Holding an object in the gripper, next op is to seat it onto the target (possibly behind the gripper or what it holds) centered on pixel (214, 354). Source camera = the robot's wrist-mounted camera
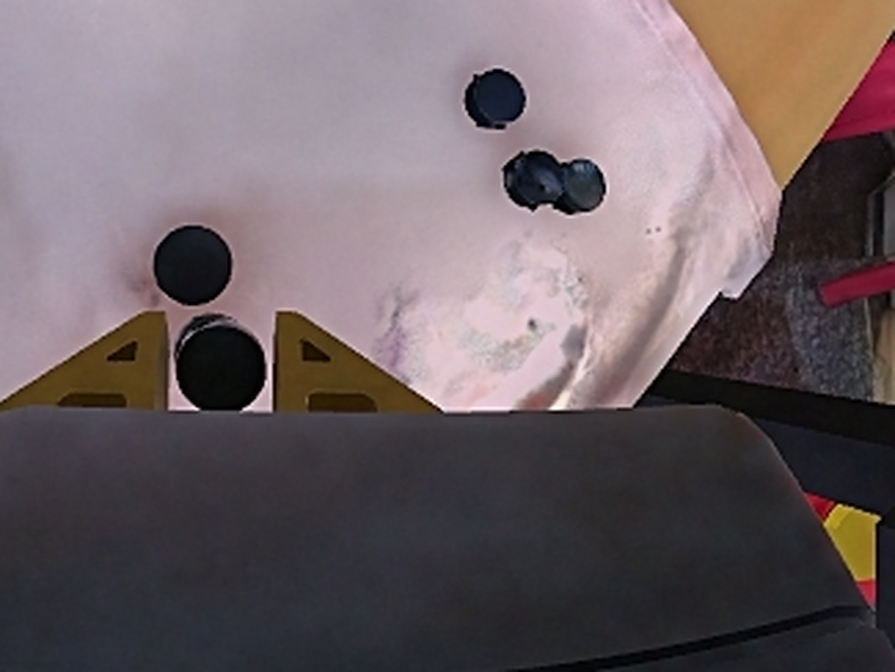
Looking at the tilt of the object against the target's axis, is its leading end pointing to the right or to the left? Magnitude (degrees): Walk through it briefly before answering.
Leading end at (220, 360)
10 mm back along its center line: (221, 371)
If it were straight, that would be at (225, 365)
The difference has a component of 3.9 px to the left
At about 5.63 px/mm, that's 3.9 / 5.63 = 0.7 mm
Its back end leans asin(0.7 / 10) = 4° that way, so its leading end points to the right
=> 4 degrees right
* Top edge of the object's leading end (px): (220, 317)
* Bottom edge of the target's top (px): (215, 395)
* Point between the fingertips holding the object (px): (220, 320)
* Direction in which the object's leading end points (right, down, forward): [-0.08, -0.13, 0.99]
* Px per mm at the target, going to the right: 4.9
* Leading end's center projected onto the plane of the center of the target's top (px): (216, 355)
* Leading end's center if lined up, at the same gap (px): (218, 359)
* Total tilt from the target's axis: 7 degrees
